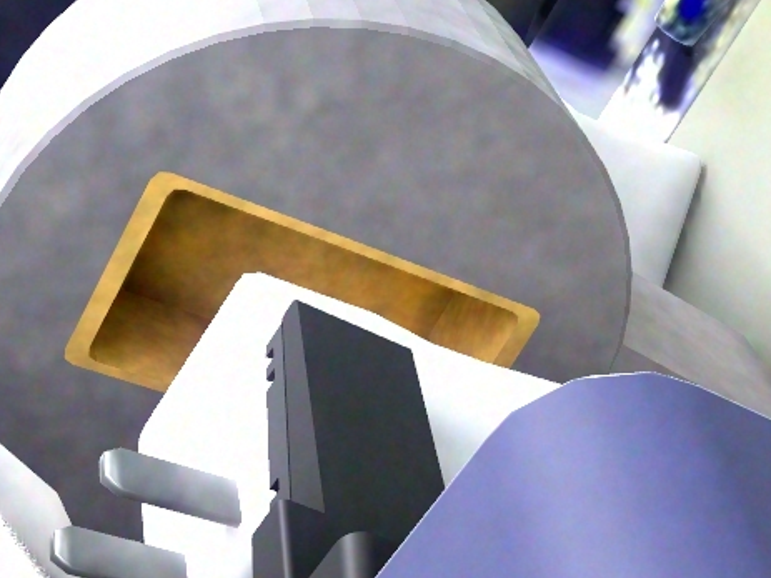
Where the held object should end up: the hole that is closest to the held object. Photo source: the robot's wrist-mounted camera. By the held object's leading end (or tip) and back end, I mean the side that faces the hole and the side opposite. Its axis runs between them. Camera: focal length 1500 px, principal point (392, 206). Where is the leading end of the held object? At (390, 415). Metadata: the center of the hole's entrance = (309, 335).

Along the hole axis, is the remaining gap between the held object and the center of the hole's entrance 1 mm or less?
No
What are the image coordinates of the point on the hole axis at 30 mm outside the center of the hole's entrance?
(339, 450)
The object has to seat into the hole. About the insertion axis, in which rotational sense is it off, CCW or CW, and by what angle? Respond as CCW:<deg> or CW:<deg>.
CW:2
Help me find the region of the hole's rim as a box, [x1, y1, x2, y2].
[84, 184, 523, 464]
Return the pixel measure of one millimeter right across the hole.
6.2
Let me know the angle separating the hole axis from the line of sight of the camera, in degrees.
35°
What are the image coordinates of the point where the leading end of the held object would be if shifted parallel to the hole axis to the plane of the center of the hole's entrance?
(346, 275)
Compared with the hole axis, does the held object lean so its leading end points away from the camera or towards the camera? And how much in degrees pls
Towards, 6°
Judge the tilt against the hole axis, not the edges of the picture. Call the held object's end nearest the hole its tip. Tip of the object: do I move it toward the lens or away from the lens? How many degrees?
Away from the lens, 6°
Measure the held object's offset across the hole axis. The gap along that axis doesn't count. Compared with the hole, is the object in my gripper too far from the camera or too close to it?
It's too close to the camera.
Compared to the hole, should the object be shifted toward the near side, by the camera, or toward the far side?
Toward the far side, 9.3 mm.
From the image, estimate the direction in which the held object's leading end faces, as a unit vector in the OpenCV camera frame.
[-0.19, -0.57, 0.80]
